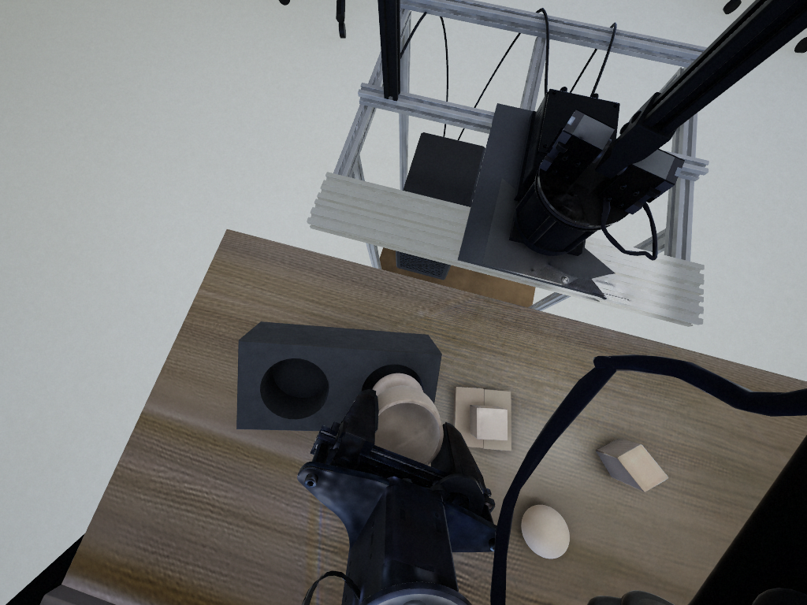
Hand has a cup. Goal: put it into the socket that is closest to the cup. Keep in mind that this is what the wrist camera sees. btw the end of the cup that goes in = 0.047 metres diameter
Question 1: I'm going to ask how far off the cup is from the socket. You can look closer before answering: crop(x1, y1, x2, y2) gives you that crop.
crop(280, 320, 460, 500)
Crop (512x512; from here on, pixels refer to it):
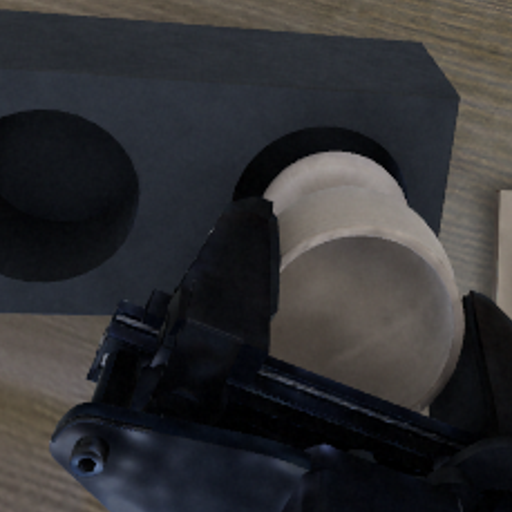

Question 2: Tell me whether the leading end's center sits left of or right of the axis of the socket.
right
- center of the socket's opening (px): (320, 210)
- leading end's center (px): (332, 225)
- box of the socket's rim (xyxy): [231, 126, 408, 290]
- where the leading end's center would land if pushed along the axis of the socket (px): (326, 201)

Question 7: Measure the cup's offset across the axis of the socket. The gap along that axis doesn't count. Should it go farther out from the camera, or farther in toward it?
Farther out from the camera, 2.2 mm.

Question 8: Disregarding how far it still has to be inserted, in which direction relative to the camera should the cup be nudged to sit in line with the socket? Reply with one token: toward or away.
away

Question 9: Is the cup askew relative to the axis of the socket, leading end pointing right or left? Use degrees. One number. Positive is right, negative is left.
0

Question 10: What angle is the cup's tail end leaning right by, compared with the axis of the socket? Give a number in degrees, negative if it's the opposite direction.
0
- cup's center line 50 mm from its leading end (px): (351, 315)
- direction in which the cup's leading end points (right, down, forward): [-0.11, -0.08, 0.99]

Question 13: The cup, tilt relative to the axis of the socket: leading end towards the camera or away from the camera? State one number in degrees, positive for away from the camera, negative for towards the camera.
7

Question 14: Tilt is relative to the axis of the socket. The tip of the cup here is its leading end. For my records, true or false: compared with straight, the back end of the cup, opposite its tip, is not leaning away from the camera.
True
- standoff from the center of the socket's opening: 1.36 cm
